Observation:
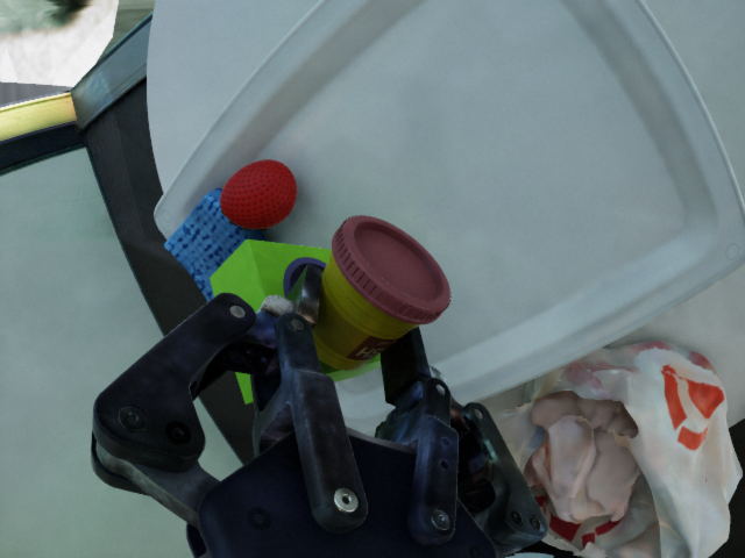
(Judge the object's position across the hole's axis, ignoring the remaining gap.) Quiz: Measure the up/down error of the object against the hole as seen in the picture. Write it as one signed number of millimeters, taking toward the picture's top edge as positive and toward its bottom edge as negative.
-17.2 mm
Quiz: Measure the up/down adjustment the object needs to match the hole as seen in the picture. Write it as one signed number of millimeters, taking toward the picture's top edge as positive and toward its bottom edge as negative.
+17.2 mm
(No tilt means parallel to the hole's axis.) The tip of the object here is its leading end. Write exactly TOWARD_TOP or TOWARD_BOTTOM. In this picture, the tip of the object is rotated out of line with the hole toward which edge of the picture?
TOWARD_BOTTOM
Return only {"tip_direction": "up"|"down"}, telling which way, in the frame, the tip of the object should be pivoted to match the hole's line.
{"tip_direction": "up"}
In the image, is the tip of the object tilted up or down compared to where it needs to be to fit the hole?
down
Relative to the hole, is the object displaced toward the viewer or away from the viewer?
Toward the viewer
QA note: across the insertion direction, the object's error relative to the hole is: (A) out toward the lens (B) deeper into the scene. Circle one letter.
A
